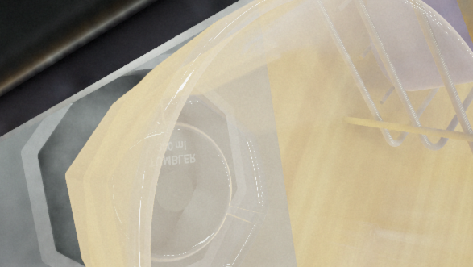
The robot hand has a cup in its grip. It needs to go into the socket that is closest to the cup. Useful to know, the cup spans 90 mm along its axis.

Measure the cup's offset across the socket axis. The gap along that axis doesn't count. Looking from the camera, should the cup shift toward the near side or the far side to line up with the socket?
Near side

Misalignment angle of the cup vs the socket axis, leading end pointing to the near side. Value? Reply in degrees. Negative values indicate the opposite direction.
-9
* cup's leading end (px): (170, 190)
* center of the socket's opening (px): (151, 174)
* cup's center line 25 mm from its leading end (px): (204, 196)
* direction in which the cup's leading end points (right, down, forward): [-0.50, 0.06, 0.86]
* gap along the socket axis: 7.4 mm
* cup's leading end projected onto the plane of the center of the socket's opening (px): (158, 188)
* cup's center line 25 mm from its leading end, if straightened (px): (216, 197)
